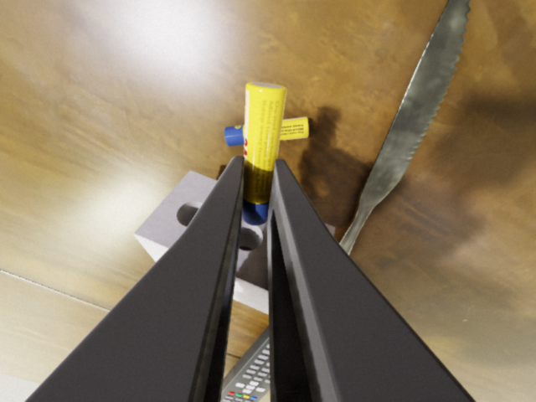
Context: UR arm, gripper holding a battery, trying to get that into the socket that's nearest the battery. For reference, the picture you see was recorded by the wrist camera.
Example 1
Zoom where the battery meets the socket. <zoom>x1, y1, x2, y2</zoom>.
<zoom>180, 120, 330, 270</zoom>
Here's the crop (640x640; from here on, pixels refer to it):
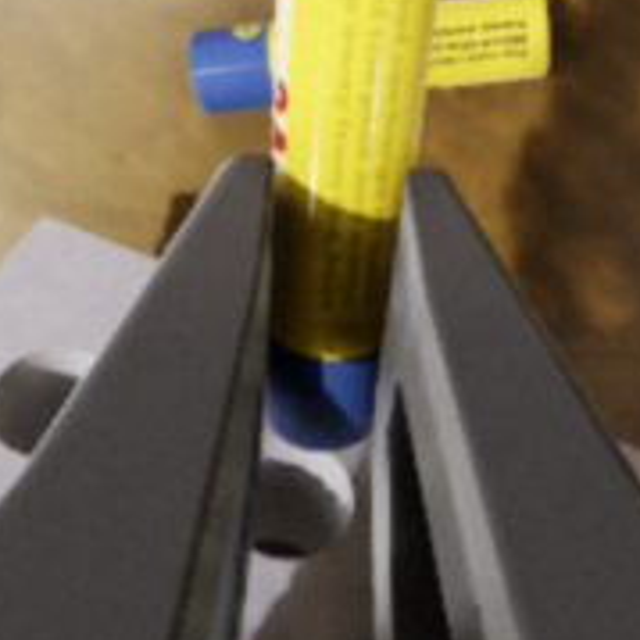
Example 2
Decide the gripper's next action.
Swing the battery's back end 5° right and 17° towards the camera, pivoting on its leading end. Move the battery 1.6 mm left. Then slide it straight in.
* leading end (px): (320, 422)
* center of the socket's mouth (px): (287, 496)
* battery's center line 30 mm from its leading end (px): (349, 90)
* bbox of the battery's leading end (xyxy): [262, 385, 377, 463]
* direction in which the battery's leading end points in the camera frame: [-0.10, 0.80, 0.59]
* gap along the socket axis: 14.4 mm
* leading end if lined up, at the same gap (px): (301, 423)
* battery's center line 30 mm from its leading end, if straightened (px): (377, 168)
